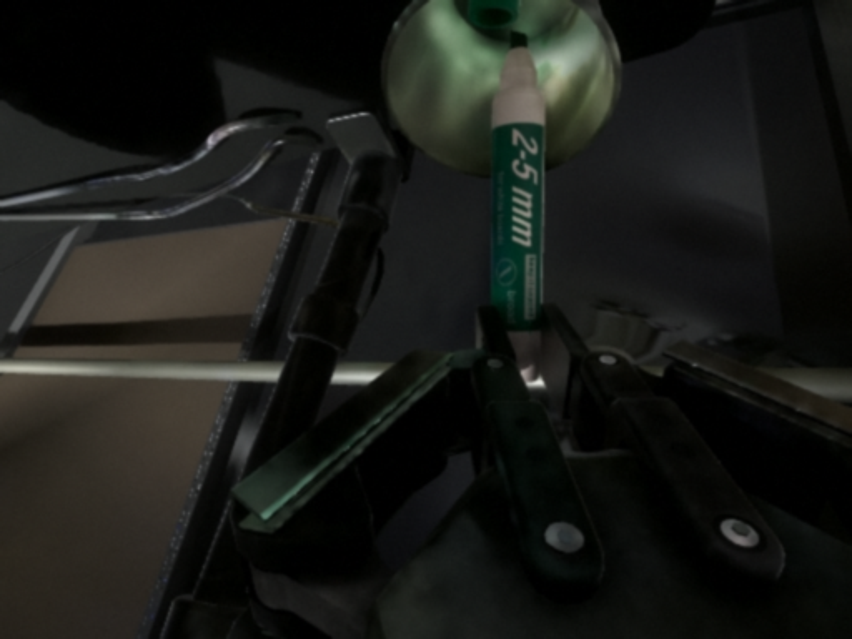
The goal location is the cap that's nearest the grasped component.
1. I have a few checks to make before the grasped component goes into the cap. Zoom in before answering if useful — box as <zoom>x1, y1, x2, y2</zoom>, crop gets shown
<zoom>430, 0, 600, 170</zoom>
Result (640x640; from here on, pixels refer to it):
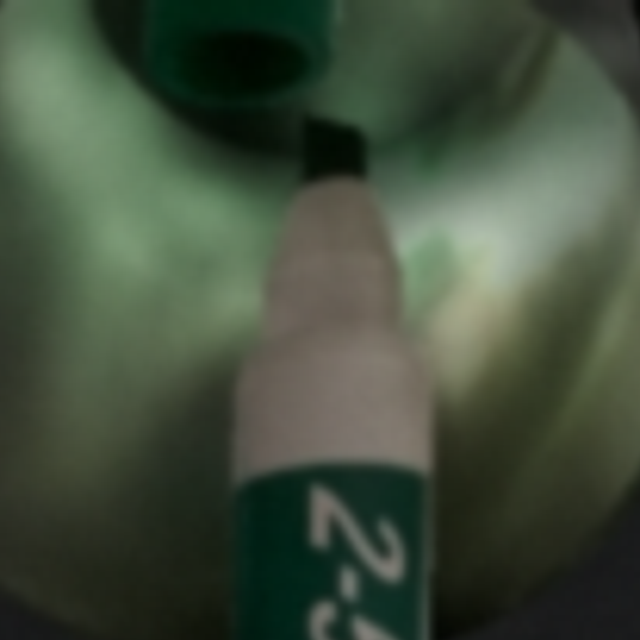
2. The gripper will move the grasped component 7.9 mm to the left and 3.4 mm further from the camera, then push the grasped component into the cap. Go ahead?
Not yet. Swing the grasped component's back end 3 degrees to the left, pivoting on its leading end. Then make that move, and push it straight in.
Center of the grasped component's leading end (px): (327, 115)
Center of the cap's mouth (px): (238, 65)
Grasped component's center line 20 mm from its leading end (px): (325, 361)
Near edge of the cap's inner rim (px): (238, 30)
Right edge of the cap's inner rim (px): (310, 64)
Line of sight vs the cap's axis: 66 degrees
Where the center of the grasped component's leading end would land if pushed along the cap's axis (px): (332, 45)
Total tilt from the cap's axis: 3 degrees
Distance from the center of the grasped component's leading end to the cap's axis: 8.6 mm
